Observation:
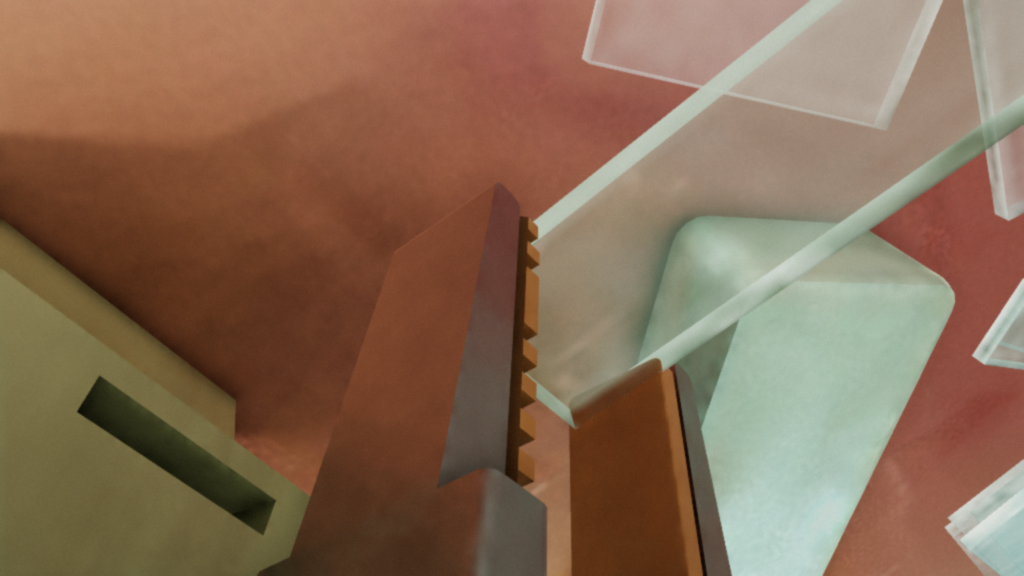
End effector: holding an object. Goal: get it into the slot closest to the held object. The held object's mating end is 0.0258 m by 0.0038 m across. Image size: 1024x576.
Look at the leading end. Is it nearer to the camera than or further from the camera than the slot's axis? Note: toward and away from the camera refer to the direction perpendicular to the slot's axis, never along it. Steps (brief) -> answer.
Leading end at (510, 368), slot at (186, 460)
Gap along the axis ≈ 31.7 mm
Pushed straight in, it lands at (319, 434)
Its miss has a component of 132.8 px further from the camera
Scale that way ≈ 6.09 px/mm
Offset = 132.8 / 6.09 = 21.8 mm
Answer: further
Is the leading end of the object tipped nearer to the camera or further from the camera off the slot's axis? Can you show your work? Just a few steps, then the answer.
If it were straight, the object would be seen about 62° from end-on
It's seen about 70° from end-on
Its rear end leans 70 - 62 = 8° further from the camera, so its leading end points nearer to the camera
Answer: nearer
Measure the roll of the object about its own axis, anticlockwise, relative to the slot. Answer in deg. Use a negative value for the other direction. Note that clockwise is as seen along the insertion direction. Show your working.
Across its leading end, its midline runs from (437, 308) to (574, 420)
Matched to the slot, that would run from (437, 307) to (574, 421)
So it's rolled about 1° anticlockwise
Answer: 1
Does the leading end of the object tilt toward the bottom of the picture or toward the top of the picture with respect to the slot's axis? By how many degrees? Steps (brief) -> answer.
Leading end at (510, 368)
50 mm back along its center line: (877, 95)
If it were straight, that would be at (958, 212)
The difference has a component of 142.6 px toward the top of the picture
At about 10.17 px/mm, that's 142.6 / 10.17 = 14.0 mm
Its rear end leans asin(14.0 / 50) = 16° that way, so its leading end points toward the bottom of the picture
Answer: down, 16 degrees
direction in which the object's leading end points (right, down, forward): [-0.76, 0.59, 0.28]
